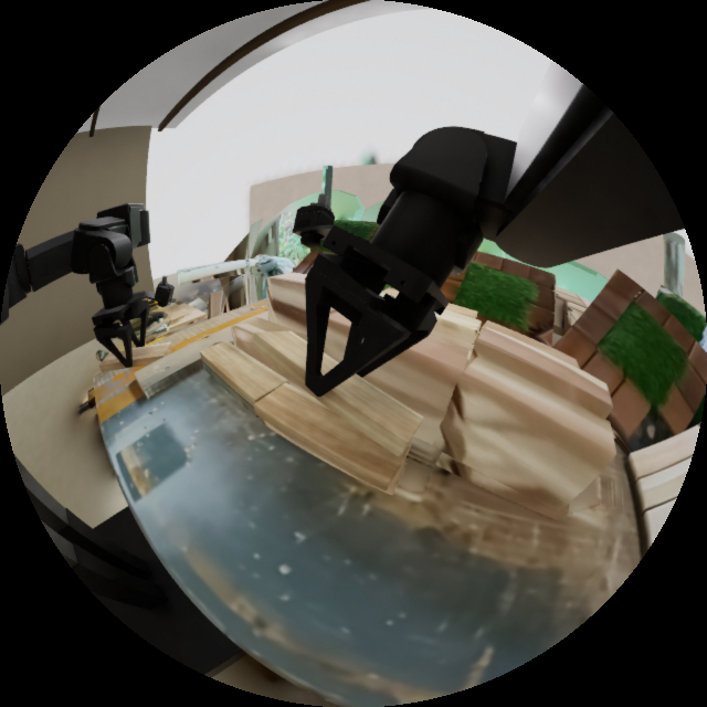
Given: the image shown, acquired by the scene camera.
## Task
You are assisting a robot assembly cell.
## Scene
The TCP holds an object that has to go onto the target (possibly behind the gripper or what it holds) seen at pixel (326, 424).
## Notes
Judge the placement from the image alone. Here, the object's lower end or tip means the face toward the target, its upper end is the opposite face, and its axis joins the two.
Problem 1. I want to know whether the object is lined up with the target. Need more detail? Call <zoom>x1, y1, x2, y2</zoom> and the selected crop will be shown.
<zoom>180, 290, 460, 570</zoom>
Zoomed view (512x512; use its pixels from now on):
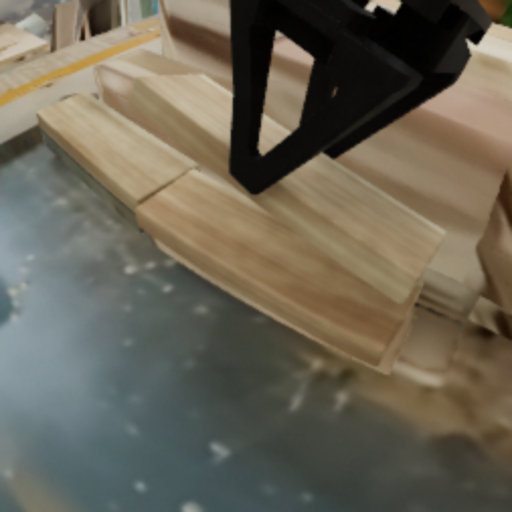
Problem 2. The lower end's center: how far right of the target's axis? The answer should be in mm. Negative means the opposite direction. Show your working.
Lower end at (273, 180), target at (267, 246)
Gap along the axis ≈ 41.4 mm
Pushed straight on, it lands at (272, 245)
Its miss has a component of 4.6 px right
Scale that way ≈ 2.04 px/mm
Offset = 4.6 / 2.04 = 2.3 mm
=> 2.3
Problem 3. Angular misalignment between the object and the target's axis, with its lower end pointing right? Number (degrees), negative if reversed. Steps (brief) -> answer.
Lower end at (273, 180)
10 mm back along its center line: (281, 160)
If it were straight, that would be at (273, 161)
The difference has a component of 8.4 px right
At about 2.37 px/mm, that's 8.4 / 2.37 = 3.5 mm
Its upper end leans asin(3.5 / 10) = 20° that way, so its lower end points left
=> -20
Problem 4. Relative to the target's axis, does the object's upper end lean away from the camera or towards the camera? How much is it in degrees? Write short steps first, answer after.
Lower end at (273, 180)
10 mm back along its center line: (281, 160)
If it were straight, that would be at (273, 161)
The difference has a component of 2.1 px away from the camera
At about 1.39 px/mm, that's 2.1 / 1.39 = 1.5 mm
Its upper end leans asin(1.5 / 10) = 9° that way, so its lower end points towards the camera
=> 9° away
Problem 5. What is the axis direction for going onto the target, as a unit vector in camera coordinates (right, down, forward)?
[-0.07, 0.86, 0.50]
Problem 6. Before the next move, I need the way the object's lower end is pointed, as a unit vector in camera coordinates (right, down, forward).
[-0.40, 0.87, 0.30]
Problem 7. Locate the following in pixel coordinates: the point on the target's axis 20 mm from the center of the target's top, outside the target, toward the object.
(267, 216)
